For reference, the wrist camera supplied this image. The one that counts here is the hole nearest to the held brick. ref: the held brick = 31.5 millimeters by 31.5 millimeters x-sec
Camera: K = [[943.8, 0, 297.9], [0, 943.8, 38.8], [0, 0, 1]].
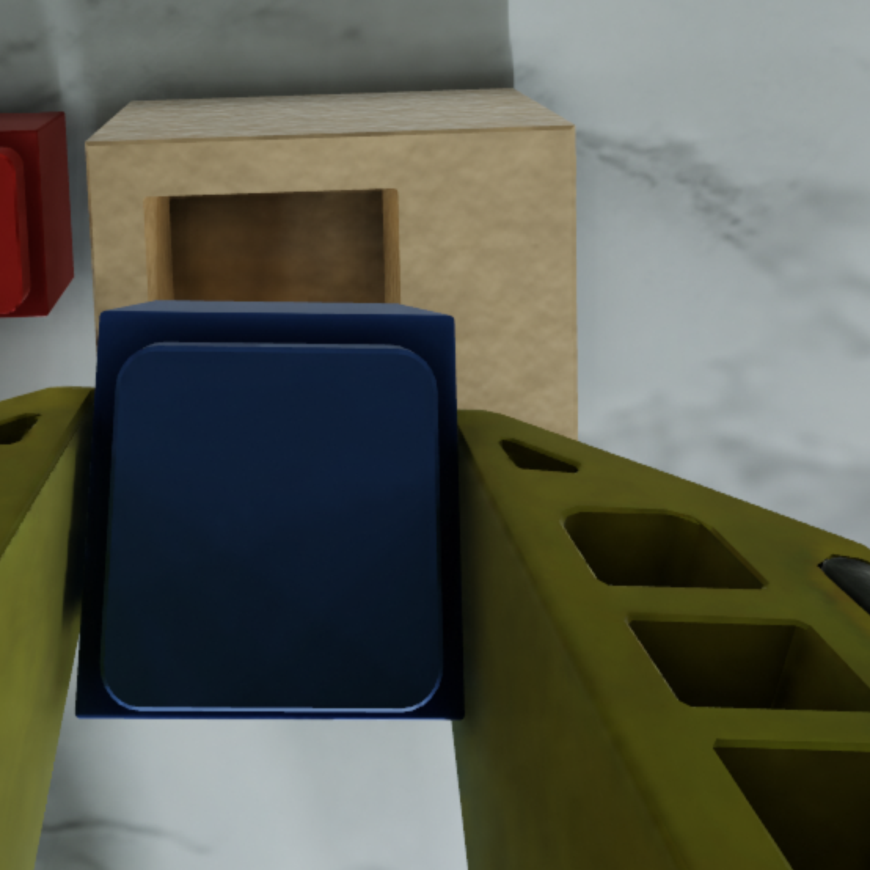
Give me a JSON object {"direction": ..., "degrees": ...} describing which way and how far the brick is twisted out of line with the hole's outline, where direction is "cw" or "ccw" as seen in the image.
{"direction": "cw", "degrees": 3}

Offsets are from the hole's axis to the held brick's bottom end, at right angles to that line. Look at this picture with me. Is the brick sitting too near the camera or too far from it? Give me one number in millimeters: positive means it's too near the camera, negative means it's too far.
-6.8 mm

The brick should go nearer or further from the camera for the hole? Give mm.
Nearer, 6.8 mm.

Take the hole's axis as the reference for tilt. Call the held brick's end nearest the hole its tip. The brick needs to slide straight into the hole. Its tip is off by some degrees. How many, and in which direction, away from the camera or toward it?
19 degrees, away from the camera.

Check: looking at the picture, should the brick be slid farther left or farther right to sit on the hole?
Farther left

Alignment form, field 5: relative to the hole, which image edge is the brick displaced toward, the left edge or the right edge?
Right edge

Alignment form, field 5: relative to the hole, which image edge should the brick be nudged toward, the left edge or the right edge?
Left edge
